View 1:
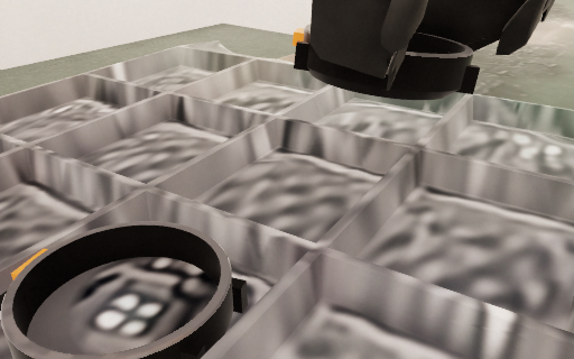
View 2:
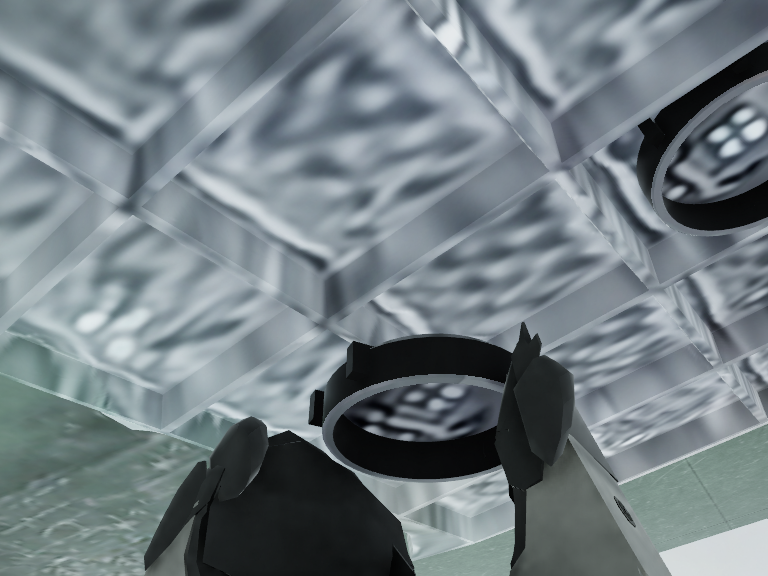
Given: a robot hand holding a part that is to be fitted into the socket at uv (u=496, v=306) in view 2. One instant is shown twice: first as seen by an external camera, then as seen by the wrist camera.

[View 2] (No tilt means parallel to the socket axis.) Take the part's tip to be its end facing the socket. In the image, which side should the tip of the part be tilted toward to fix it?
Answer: Left

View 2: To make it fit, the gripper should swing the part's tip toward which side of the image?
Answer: Left

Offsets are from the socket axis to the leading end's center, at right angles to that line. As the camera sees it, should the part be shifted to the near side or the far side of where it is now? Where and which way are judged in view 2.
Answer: the far side

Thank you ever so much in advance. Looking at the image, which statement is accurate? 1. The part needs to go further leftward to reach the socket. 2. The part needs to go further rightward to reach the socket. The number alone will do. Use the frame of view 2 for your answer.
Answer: 2
